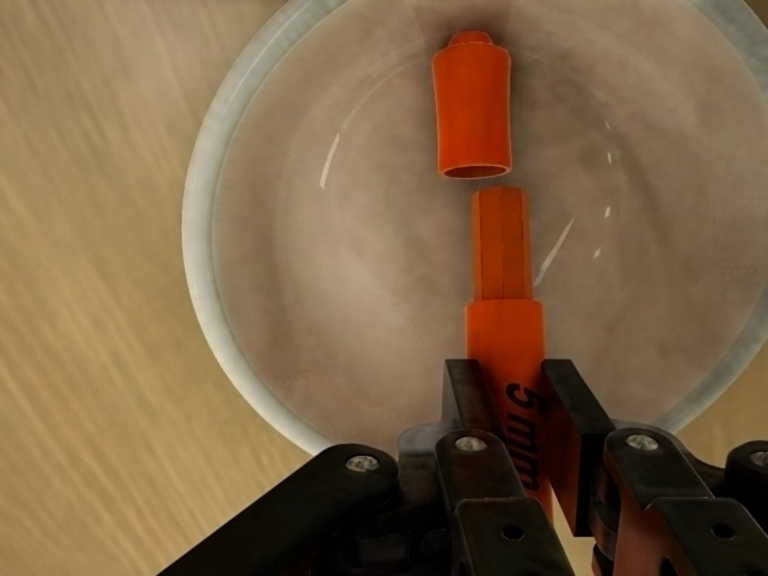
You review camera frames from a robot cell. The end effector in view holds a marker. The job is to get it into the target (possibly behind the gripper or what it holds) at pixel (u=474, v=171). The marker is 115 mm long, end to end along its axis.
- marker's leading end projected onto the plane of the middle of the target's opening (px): [498, 171]
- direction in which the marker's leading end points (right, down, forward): [0.00, -0.98, 0.22]
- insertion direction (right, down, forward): [-0.03, -1.00, 0.05]
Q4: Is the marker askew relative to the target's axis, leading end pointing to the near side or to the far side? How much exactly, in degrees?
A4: 10 degrees to the far side
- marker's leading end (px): [499, 195]
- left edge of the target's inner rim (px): [443, 173]
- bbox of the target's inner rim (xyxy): [444, 165, 506, 178]
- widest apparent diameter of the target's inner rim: 62 px
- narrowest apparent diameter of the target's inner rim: 12 px
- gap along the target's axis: 5.7 mm
